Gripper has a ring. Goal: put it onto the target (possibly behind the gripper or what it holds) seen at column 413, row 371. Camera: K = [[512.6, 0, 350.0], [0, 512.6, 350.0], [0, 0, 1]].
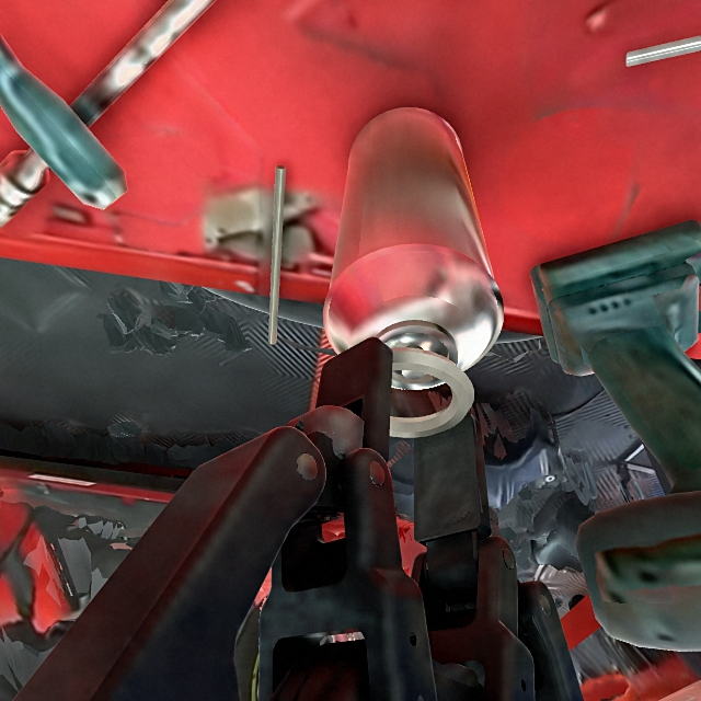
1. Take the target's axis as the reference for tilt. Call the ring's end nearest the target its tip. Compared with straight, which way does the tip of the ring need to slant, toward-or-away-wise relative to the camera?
Away from the camera

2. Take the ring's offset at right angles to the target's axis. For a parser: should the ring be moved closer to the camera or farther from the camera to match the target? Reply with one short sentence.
It should be moved farther from the camera.

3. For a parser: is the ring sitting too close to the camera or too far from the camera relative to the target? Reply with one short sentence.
It is too close to the camera.

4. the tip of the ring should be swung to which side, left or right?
left

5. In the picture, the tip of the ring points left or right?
right

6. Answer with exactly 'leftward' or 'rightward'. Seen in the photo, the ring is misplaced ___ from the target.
leftward

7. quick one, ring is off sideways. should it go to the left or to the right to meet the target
to the right
